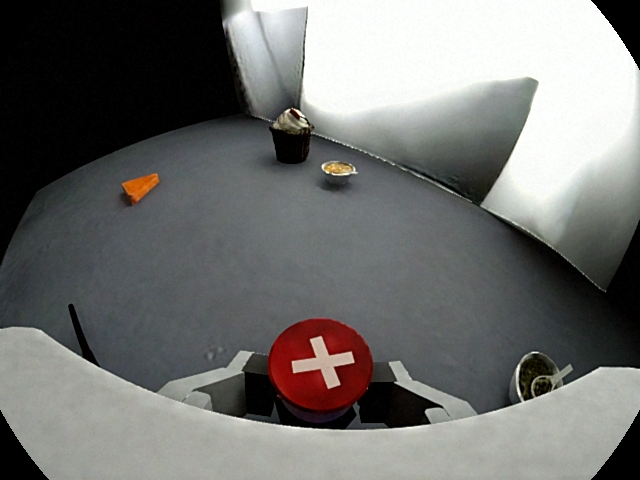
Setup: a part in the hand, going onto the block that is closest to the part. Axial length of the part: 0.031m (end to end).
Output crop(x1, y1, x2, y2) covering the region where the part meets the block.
crop(240, 290, 430, 480)
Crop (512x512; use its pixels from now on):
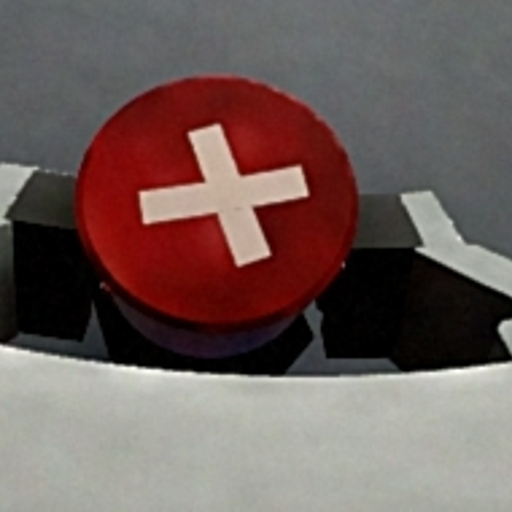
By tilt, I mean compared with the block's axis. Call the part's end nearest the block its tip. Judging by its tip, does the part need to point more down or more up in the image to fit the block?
down
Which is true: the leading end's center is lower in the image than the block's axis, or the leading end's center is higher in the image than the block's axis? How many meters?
higher, 0.0091 m
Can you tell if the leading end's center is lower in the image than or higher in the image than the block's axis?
higher
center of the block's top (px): [202, 319]
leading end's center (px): [210, 259]
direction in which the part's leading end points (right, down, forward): [-0.03, 0.73, 0.68]
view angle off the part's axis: 13.8°
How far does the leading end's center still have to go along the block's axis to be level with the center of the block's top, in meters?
Unclear when looking along the axis: probably 0.0000 to 0.0100 m. A side view would settle it.
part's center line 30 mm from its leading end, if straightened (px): [217, 184]
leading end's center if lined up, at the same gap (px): [202, 316]
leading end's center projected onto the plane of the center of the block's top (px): [209, 263]
